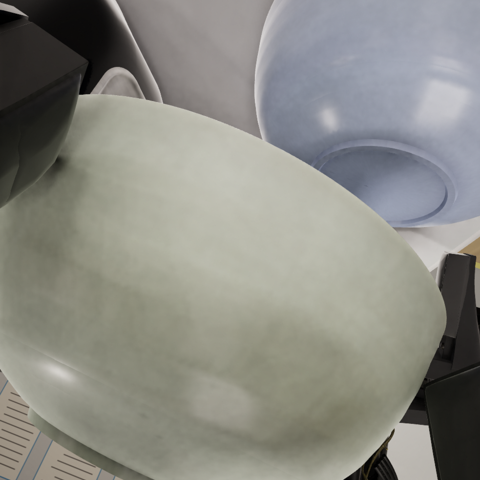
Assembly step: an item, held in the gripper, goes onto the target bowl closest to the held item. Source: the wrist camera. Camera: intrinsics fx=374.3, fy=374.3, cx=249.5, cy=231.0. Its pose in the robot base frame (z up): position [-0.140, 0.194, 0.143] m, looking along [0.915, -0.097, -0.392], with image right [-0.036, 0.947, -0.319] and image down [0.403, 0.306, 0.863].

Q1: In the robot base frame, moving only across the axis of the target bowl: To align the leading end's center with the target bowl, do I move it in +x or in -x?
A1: +x
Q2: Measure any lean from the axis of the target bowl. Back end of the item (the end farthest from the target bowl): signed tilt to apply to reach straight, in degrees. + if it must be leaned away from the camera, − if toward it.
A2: 5°
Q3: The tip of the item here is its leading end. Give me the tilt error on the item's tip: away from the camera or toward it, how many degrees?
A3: Away from the camera, 5°
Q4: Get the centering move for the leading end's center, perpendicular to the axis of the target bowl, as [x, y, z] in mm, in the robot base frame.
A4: [8.7, 44.8, 0.0]
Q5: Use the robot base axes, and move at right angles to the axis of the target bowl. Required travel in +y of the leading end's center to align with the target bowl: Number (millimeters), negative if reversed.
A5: 44.8
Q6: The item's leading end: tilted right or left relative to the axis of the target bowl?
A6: right
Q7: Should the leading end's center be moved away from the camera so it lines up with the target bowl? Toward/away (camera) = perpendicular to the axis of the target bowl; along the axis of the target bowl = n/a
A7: yes
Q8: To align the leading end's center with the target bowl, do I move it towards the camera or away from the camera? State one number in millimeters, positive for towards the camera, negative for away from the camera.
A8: -10.6
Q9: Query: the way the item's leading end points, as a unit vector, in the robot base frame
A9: [0.08, 0.09, -0.99]
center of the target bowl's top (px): [377, 192]
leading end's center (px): [221, 266]
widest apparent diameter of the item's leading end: 461 px
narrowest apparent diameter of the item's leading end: 185 px
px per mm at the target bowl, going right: 2.7
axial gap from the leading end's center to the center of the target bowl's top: 50.7 mm
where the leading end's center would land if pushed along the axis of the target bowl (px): [268, 145]
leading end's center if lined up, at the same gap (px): [348, 317]
